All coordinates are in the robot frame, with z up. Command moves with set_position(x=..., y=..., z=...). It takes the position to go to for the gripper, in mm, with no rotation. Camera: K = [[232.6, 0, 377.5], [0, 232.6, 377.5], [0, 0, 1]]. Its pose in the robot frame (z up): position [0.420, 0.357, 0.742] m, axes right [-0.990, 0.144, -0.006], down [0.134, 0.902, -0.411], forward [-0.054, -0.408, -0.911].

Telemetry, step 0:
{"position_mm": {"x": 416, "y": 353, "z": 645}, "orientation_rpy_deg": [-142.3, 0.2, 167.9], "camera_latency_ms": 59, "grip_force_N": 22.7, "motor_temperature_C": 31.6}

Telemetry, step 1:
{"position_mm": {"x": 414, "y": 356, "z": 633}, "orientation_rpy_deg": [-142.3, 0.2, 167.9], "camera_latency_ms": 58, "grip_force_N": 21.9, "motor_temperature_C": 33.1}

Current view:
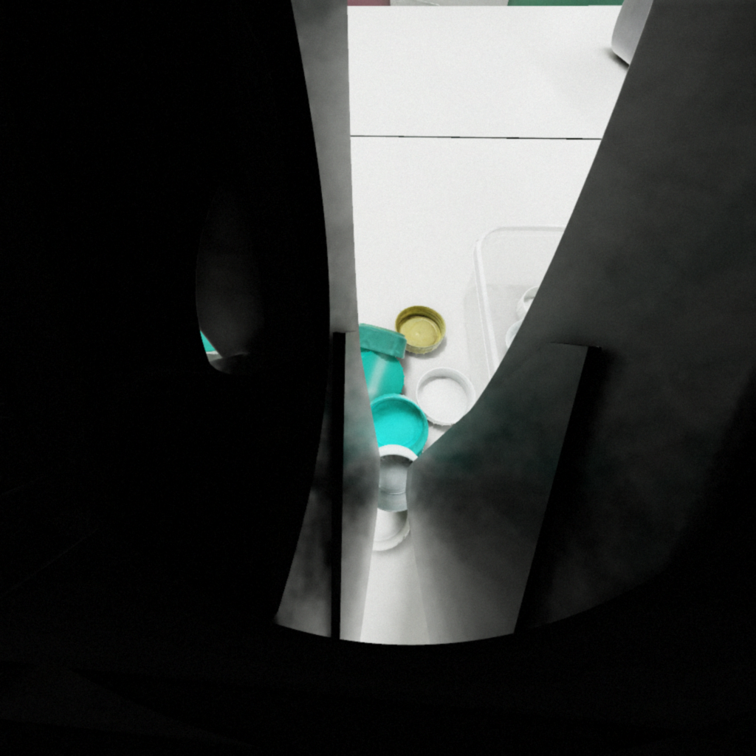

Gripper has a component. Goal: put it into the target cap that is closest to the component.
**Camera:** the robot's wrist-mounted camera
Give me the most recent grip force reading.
21.9 N
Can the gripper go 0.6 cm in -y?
set_position(x=414, y=350, z=633)
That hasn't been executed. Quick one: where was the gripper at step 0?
{"x": 416, "y": 353, "z": 645}
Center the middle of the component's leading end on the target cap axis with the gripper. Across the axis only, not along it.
set_position(x=414, y=352, z=636)
